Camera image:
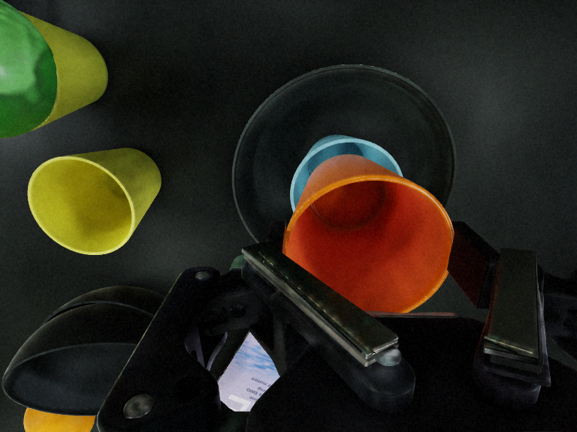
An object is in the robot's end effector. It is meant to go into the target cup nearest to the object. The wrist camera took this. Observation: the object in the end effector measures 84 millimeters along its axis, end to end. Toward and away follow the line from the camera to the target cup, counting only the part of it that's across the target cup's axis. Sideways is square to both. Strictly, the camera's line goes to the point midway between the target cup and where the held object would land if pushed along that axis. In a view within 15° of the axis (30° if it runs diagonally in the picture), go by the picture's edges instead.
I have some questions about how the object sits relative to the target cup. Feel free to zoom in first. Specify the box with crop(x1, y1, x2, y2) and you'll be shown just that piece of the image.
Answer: crop(230, 100, 450, 320)
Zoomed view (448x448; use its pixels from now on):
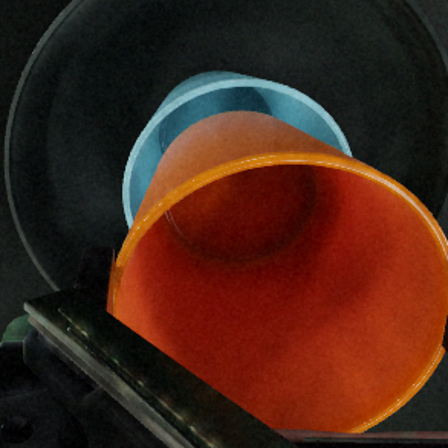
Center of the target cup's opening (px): (238, 195)
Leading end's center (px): (235, 189)
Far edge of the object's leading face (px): (260, 258)
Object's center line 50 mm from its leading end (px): (257, 254)
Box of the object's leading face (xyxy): [153, 109, 318, 262]
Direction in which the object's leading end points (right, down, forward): [0.04, -0.41, 0.91]
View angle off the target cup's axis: 21°
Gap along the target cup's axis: 1 mm
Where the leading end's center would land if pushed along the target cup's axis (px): (235, 188)
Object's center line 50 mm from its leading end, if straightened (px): (257, 251)
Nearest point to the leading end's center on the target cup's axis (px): (238, 197)

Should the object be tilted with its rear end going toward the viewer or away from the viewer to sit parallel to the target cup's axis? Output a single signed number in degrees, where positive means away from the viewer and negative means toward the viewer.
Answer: -1

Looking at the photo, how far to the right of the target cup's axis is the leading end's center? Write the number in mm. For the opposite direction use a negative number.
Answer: 0

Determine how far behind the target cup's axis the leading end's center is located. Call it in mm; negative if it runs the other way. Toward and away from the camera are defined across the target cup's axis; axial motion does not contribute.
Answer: -3
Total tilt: 1°
